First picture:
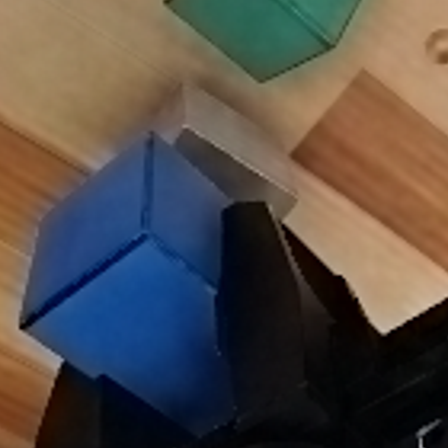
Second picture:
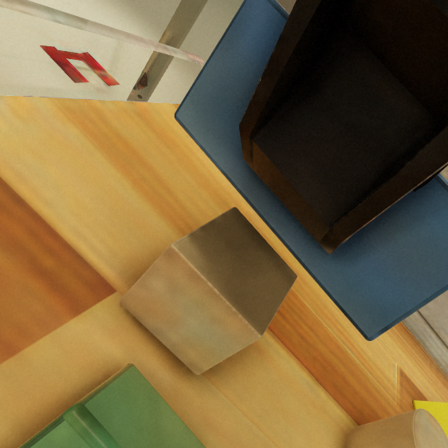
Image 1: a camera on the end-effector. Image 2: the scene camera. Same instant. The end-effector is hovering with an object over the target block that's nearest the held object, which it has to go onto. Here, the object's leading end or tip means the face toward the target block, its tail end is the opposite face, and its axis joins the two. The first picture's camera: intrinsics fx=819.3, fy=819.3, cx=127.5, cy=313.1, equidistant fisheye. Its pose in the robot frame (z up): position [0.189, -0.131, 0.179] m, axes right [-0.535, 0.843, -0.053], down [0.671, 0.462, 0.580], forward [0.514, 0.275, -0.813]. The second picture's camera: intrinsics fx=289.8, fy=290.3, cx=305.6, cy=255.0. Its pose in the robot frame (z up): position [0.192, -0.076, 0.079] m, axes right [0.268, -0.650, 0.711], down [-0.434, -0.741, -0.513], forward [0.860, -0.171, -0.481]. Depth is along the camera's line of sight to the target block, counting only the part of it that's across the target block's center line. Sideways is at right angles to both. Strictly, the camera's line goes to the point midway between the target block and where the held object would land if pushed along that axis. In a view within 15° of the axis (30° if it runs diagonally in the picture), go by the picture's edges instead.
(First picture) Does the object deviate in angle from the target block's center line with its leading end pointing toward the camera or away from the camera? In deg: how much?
toward, 9 deg

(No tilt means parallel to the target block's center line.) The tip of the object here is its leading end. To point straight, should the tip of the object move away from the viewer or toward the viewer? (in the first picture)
away

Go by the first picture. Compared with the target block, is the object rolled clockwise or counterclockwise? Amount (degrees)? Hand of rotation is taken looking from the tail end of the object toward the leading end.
clockwise, 13 deg

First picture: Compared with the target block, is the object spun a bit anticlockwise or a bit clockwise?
clockwise

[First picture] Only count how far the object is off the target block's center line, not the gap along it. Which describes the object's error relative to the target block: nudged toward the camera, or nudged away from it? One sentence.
It's nudged away from the camera.
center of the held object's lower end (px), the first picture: [206, 268]
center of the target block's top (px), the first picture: [203, 215]
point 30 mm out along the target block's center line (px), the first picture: [207, 297]
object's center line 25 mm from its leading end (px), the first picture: [209, 367]
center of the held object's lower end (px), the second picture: [292, 219]
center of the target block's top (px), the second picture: [247, 262]
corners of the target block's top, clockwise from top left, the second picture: [168, 242], [235, 203], [300, 276], [263, 339]
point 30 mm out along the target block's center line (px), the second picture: [331, 194]
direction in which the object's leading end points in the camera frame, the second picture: [-0.68, 0.63, 0.38]
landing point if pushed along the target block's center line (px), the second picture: [246, 257]
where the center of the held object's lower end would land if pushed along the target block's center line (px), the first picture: [203, 222]

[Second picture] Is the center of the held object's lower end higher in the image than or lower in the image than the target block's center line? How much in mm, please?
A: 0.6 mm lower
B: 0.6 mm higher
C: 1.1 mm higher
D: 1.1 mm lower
C

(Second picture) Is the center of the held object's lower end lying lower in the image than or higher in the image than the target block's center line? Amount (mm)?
higher, 1.1 mm
